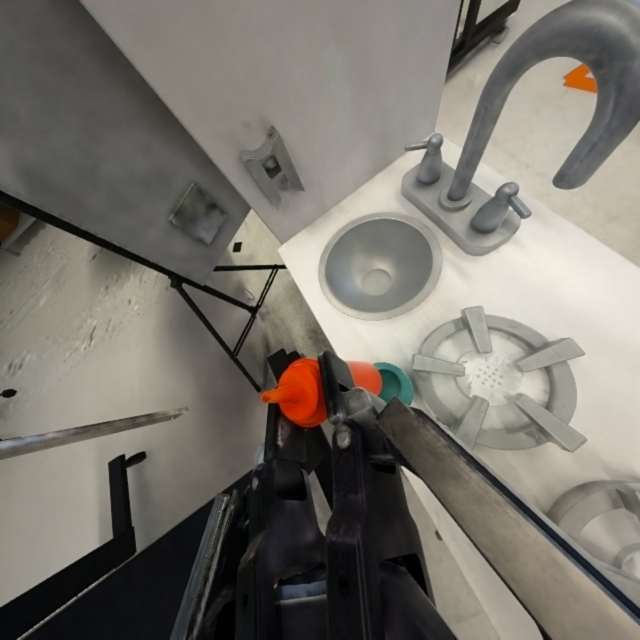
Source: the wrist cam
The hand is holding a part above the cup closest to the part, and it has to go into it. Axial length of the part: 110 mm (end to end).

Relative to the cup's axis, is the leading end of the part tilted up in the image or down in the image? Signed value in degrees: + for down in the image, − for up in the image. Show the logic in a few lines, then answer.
Leading end at (362, 380)
50 mm back along its center line: (335, 385)
If it were straight, that would be at (354, 384)
The difference has a component of 2.2 px down in the image
At about 1.58 px/mm, that's 2.2 / 1.58 = 1.4 mm
Its back end leans asin(1.4 / 50) = 2° that way, so its leading end points up in the image
So: -2
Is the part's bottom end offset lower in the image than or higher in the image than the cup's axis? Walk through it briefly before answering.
Leading end at (362, 380), cup at (383, 389)
Gap along the axis ≈ 7.0 mm
Pushed straight in, it lands at (363, 380)
Its miss has a component of 8.7 px up in the image
Scale that way ≈ 1.17 px/mm
Offset = 8.7 / 1.17 = 7.4 mm
So: Higher
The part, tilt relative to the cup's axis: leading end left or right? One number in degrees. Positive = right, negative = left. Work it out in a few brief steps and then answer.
Leading end at (362, 380)
50 mm back along its center line: (335, 385)
If it were straight, that would be at (354, 384)
The difference has a component of 19.7 px left
At about 1.49 px/mm, that's 19.7 / 1.49 = 13.2 mm
Its back end leans asin(13.2 / 50) = 15° that way, so its leading end points right
So: 15
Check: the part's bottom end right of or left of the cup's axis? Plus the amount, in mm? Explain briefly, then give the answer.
Leading end at (362, 380), cup at (383, 389)
Gap along the axis ≈ 7.0 mm
Pushed straight in, it lands at (363, 380)
Its miss has a component of 19.5 px left
Scale that way ≈ 1.15 px/mm
Offset = 19.5 / 1.15 = 17.0 mm
So: 17.0 mm left
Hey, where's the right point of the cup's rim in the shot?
(411, 390)
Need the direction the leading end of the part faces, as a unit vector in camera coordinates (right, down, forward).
[0.55, 0.18, 0.81]
